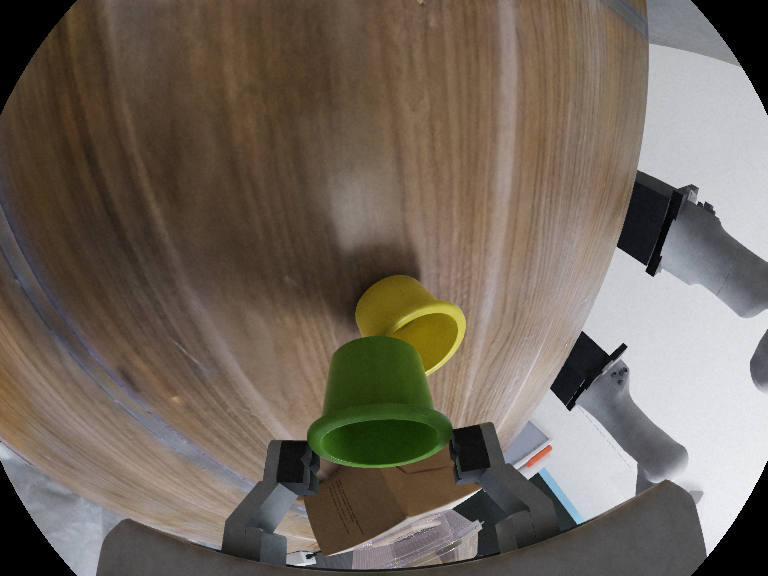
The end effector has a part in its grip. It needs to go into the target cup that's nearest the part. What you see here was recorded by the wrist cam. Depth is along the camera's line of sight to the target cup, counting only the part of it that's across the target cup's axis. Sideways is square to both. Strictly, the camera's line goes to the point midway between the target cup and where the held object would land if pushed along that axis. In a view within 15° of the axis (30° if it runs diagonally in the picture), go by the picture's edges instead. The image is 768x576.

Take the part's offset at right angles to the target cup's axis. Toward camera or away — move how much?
17.1 mm away from the camera.
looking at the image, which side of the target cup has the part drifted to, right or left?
left
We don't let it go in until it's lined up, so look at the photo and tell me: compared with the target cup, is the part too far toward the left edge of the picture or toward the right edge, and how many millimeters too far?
Toward the left edge, 21.4 mm
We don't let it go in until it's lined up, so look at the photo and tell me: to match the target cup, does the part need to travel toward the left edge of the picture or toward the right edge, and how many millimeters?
Toward the right edge, 21.4 mm
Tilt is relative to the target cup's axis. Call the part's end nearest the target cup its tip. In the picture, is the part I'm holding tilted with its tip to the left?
No
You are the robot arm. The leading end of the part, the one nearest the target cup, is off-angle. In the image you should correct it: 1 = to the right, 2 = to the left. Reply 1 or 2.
2
